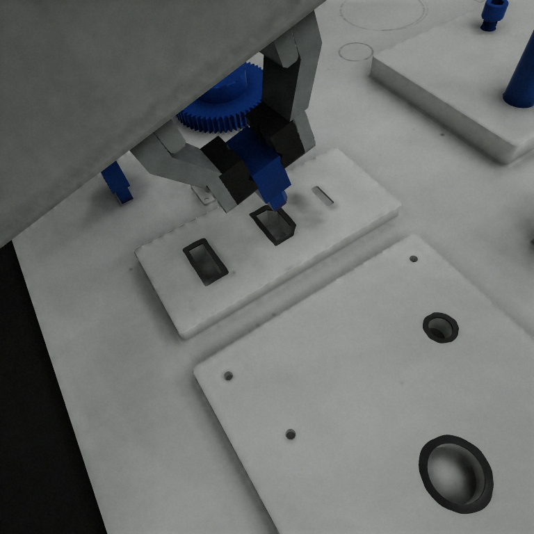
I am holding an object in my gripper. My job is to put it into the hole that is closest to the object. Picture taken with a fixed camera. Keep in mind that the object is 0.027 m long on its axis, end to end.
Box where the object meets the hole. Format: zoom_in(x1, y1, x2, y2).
zoom_in(170, 80, 380, 290)
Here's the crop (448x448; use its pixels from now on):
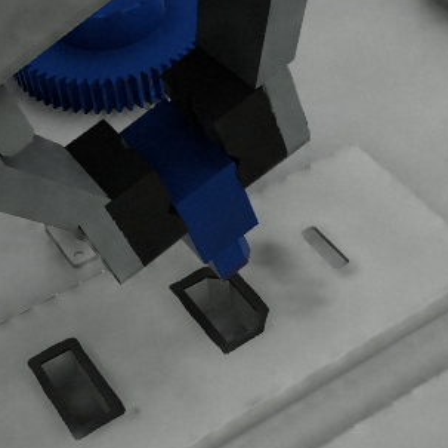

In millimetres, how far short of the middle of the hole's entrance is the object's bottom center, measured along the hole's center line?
23.1 mm

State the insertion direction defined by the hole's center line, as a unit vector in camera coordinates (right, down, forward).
[0.08, 0.55, 0.83]

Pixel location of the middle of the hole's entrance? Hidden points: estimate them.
[223, 304]

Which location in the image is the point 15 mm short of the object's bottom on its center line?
[191, 195]

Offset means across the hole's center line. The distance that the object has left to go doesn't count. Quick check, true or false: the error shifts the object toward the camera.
True

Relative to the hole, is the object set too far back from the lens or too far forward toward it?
Too far forward toward the lens, 3.9 mm.

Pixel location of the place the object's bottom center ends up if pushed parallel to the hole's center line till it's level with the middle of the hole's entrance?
[223, 318]

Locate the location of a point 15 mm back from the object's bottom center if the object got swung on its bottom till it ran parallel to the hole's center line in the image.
[210, 184]

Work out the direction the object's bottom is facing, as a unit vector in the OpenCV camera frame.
[0.29, 0.42, 0.86]

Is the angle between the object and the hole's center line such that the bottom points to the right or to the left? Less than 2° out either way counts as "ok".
Right

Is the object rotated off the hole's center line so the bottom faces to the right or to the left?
Right

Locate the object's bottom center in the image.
[215, 243]

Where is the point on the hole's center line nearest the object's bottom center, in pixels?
[216, 228]

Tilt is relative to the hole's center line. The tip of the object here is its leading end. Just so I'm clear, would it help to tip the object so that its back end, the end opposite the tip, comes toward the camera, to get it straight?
No

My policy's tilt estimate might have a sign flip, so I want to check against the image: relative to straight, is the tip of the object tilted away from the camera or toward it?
The tip is tilted away from the camera.
